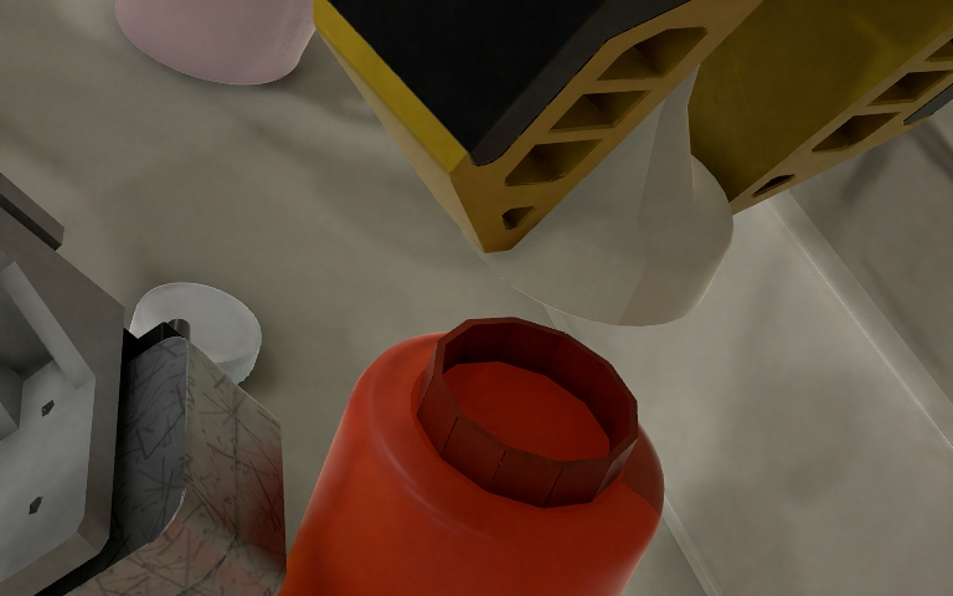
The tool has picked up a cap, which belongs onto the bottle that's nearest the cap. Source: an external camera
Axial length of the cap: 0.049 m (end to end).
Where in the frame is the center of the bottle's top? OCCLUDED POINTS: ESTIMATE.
(537, 387)
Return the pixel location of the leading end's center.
(579, 241)
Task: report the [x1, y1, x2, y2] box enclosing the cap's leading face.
[450, 161, 705, 331]
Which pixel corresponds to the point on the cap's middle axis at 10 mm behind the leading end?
(603, 187)
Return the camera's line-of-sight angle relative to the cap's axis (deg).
58°
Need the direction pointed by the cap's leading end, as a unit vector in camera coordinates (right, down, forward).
[-0.31, 0.76, 0.57]
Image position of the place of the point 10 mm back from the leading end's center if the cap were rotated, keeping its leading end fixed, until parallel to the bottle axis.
(604, 188)
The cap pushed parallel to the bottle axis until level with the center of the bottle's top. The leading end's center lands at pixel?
(518, 369)
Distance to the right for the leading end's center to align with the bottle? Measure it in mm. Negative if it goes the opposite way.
+4.0
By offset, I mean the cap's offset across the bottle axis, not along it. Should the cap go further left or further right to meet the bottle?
right
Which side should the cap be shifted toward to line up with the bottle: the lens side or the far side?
the lens side
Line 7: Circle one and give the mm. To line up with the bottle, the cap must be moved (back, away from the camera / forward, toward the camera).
Forward, toward the camera, 2.2 mm
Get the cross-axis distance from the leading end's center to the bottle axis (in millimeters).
4.6 mm
